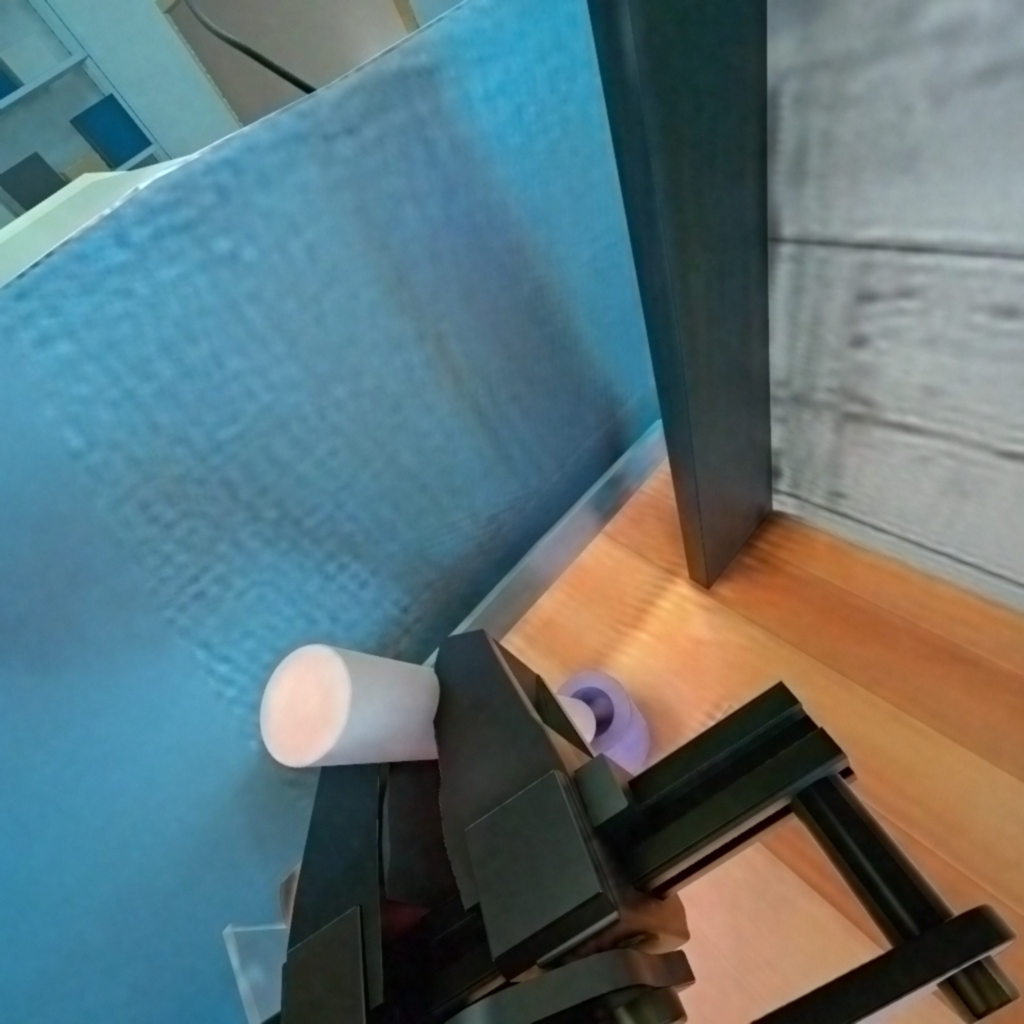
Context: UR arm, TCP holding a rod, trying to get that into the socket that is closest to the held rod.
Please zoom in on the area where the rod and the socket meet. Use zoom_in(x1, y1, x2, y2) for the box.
zoom_in(480, 640, 650, 810)
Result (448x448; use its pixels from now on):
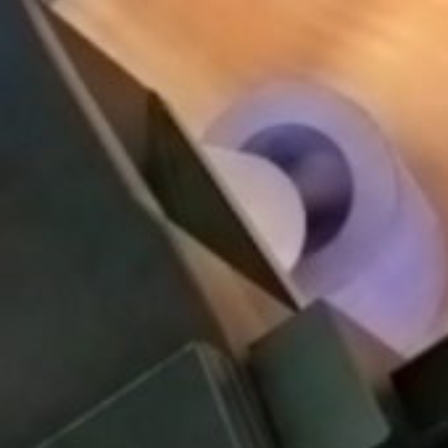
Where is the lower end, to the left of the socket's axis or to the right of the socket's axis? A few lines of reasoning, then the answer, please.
Lower end at (244, 221), socket at (287, 189)
Gap along the axis ≈ 4.3 mm
Pushed straight in, it lands at (254, 231)
Its miss has a component of 36.3 px left
Scale that way ≈ 7.97 px/mm
Offset = 36.3 / 7.97 = 4.6 mm
Final answer: left
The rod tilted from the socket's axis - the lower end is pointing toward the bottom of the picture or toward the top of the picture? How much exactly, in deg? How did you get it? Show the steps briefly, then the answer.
Lower end at (244, 221)
10 mm back along its center line: (218, 219)
If it were straight, that would be at (219, 196)
The difference has a component of 22.0 px toward the bottom of the picture
At about 9.02 px/mm, that's 22.0 / 9.02 = 2.4 mm
Its back end leans asin(2.4 / 10) = 14° that way, so its lower end points toward the top of the picture
Final answer: up, 14°
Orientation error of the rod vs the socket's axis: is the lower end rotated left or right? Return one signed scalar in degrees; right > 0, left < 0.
2
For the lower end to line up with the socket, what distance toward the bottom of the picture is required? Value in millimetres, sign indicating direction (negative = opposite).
-4.6
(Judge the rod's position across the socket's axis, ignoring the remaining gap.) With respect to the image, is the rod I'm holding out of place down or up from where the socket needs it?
down
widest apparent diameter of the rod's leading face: 137 px
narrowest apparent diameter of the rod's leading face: 121 px
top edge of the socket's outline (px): (281, 123)
